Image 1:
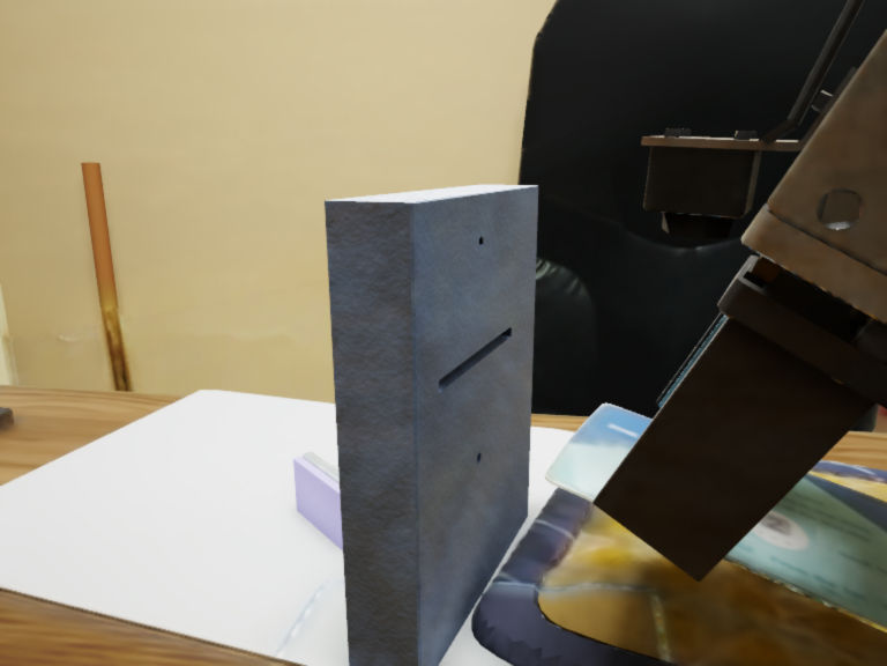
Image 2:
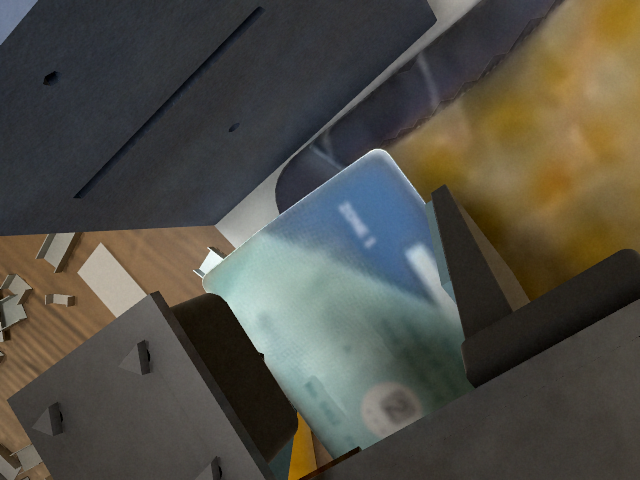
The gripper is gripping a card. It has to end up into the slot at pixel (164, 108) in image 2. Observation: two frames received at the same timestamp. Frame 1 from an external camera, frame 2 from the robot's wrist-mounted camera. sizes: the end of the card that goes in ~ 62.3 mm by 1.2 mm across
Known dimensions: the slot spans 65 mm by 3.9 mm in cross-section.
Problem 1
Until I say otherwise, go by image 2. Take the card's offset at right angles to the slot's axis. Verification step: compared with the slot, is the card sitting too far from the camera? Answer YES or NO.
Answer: YES

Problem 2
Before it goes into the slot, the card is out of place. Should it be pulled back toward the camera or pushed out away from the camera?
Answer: Pulled back

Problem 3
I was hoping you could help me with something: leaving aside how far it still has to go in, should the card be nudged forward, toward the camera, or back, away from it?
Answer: forward

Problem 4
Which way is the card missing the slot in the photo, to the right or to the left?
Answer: It's missing it to the right.

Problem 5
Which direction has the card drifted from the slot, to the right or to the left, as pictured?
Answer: It has drifted to the right.

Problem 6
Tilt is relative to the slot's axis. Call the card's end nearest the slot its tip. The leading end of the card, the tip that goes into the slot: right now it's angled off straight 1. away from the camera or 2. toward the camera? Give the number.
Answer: 2
